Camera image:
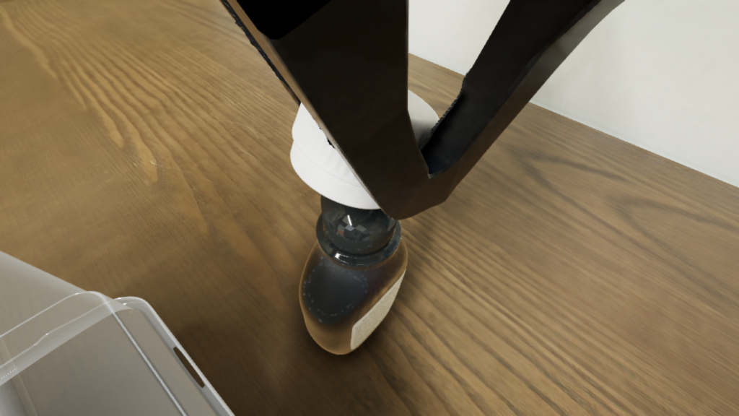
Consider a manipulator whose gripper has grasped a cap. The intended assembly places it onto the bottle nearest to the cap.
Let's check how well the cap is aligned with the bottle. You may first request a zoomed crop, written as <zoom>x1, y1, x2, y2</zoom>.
<zoom>230, 80, 440, 290</zoom>
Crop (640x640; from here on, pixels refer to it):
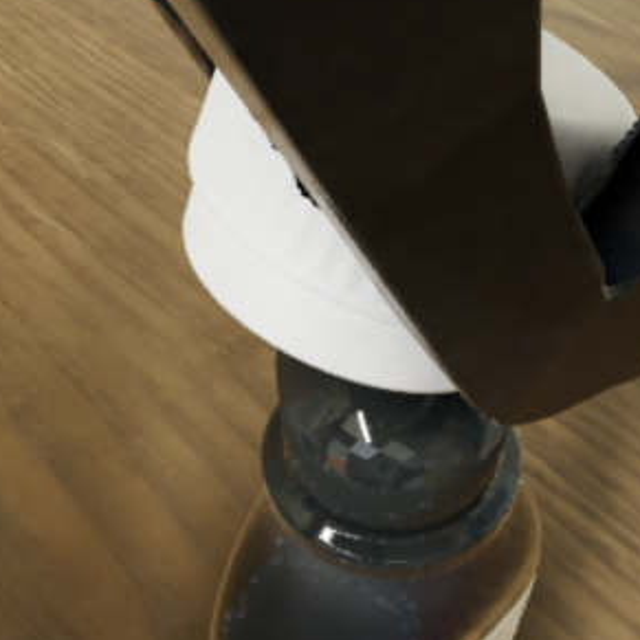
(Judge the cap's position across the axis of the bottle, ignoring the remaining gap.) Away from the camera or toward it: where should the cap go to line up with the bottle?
Away from it
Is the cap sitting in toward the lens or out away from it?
in
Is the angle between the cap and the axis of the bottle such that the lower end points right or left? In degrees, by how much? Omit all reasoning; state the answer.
left, 19°
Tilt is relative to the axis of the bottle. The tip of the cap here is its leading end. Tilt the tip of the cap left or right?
Right
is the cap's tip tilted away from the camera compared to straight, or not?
no
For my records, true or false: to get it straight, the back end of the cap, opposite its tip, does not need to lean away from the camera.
True
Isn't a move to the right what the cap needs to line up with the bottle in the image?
Yes
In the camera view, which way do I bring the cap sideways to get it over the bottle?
To the right
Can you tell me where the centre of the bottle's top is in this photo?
[398, 361]
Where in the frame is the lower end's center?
[357, 276]
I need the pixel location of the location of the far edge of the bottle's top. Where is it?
[400, 275]
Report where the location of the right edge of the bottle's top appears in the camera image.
[520, 365]
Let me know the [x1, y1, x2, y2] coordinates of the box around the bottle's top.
[275, 275, 518, 463]
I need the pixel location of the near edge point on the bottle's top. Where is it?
[396, 464]
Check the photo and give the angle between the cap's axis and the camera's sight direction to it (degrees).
60°
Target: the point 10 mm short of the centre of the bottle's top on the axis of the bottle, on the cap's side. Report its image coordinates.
[403, 288]
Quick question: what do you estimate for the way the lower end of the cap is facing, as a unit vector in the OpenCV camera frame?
[-0.39, 0.73, 0.57]
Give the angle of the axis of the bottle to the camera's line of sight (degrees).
40°
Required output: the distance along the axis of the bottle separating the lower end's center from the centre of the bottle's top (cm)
1.4 cm
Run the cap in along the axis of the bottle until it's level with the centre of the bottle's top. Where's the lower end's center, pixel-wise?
[356, 382]
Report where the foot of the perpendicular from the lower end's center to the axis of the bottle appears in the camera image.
[405, 254]
